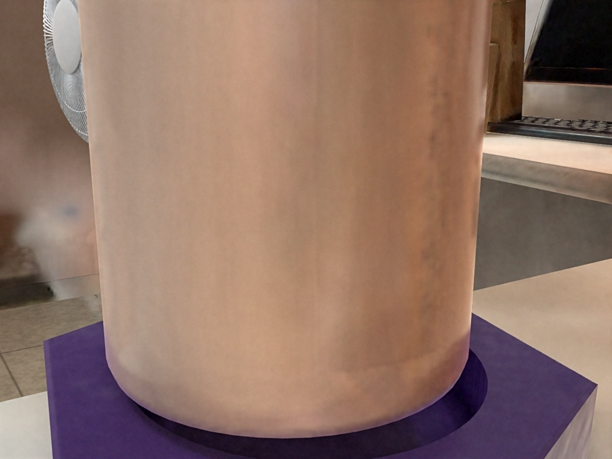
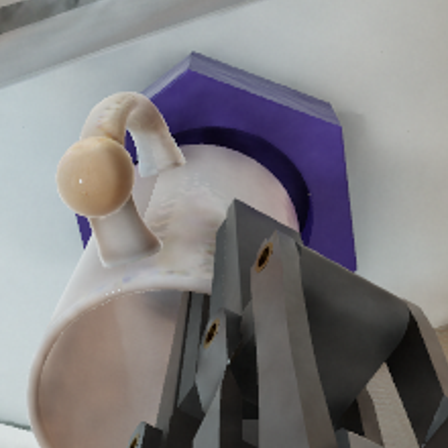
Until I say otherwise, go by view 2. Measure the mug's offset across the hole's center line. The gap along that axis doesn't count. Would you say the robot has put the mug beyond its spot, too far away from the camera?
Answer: Yes
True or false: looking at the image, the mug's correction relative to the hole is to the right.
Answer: True
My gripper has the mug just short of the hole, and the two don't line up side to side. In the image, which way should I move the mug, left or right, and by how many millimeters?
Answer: Right, 5.0 mm
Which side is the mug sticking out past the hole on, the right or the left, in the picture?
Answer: left
